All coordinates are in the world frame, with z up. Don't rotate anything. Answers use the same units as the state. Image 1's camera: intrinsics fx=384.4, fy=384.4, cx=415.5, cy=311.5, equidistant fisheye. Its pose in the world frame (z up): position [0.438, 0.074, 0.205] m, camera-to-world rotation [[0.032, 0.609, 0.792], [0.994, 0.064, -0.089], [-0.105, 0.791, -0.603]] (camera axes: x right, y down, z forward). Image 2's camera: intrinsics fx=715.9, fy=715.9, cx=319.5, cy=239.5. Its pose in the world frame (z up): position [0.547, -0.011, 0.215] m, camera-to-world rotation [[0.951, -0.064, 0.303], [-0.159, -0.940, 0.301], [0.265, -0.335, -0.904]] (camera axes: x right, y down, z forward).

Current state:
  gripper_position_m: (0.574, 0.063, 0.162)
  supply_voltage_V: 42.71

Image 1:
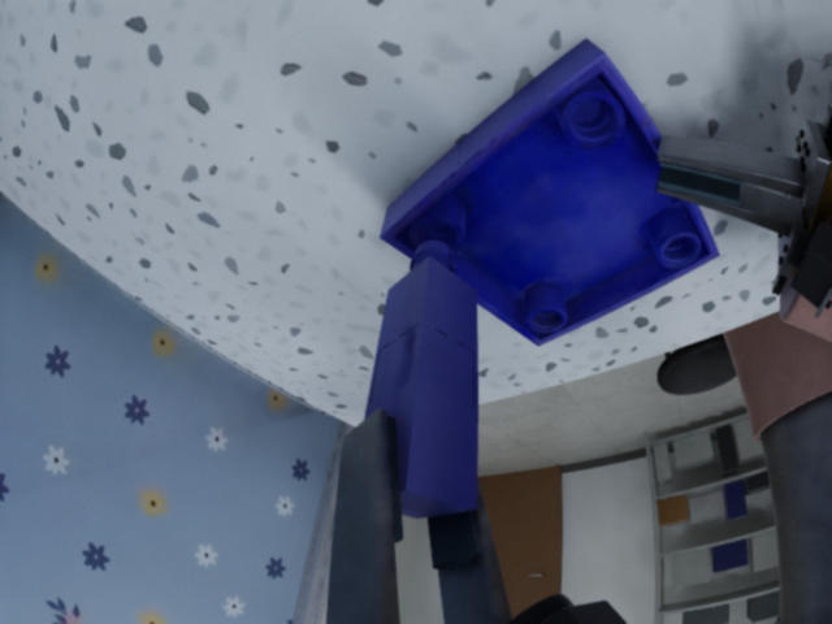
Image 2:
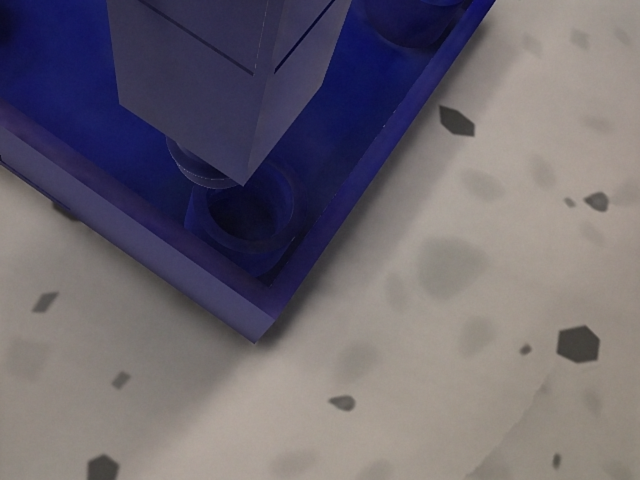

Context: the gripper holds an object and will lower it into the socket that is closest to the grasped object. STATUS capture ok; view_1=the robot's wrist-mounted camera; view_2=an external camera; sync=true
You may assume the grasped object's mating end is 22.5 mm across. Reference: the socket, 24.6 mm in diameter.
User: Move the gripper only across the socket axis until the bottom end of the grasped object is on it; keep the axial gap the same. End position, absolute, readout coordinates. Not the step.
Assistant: (0.587, 0.062, 0.162)
